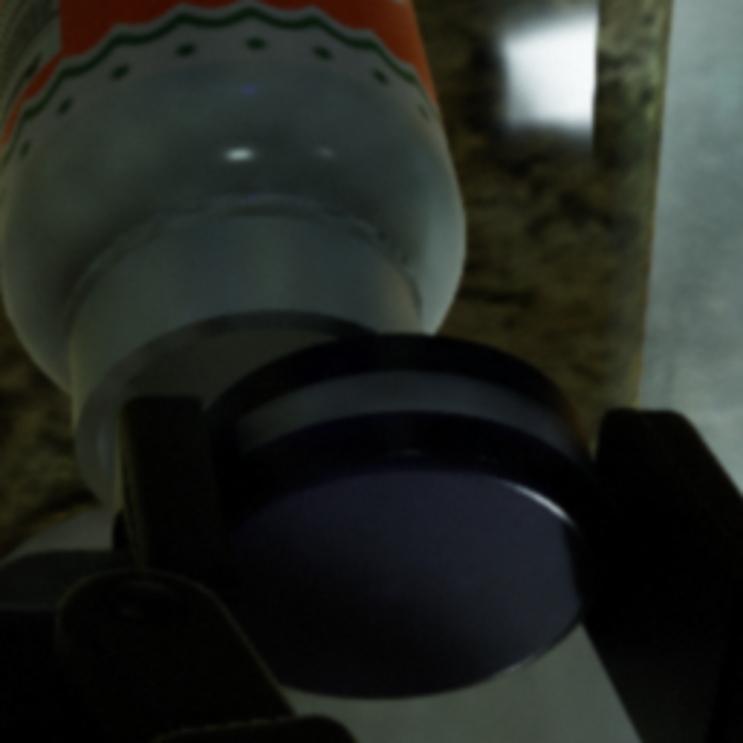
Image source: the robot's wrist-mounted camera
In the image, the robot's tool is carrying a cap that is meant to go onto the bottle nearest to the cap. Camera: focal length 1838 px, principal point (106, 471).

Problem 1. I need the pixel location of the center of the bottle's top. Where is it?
(254, 437)
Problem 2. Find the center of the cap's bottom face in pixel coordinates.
(379, 471)
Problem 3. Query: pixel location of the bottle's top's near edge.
(230, 312)
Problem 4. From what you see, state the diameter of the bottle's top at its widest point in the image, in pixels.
364
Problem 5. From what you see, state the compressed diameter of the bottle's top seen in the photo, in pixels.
232
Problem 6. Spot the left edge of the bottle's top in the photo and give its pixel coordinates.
(76, 466)
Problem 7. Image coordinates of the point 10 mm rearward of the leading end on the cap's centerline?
(388, 552)
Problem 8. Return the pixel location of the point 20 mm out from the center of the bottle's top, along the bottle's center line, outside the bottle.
(276, 601)
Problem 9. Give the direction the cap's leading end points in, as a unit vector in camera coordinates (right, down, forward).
[0.01, -0.77, 0.64]
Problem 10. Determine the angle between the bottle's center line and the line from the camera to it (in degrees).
50
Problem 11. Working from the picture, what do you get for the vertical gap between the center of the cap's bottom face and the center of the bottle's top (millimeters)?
4.9
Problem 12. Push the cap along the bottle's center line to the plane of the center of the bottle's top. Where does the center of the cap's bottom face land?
(372, 433)
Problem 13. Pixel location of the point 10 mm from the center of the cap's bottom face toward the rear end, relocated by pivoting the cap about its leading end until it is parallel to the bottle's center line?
(395, 552)
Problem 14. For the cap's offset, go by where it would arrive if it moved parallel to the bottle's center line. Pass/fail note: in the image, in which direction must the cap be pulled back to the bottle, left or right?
Left
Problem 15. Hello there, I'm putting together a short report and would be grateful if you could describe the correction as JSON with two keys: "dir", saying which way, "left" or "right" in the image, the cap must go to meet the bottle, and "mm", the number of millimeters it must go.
{"dir": "left", "mm": 11.6}
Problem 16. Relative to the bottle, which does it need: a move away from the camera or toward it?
toward
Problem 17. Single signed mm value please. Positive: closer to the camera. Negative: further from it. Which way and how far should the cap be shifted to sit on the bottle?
2.2
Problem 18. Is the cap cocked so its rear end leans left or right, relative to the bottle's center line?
Left
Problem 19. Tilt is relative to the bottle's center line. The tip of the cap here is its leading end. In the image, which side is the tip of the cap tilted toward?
Right
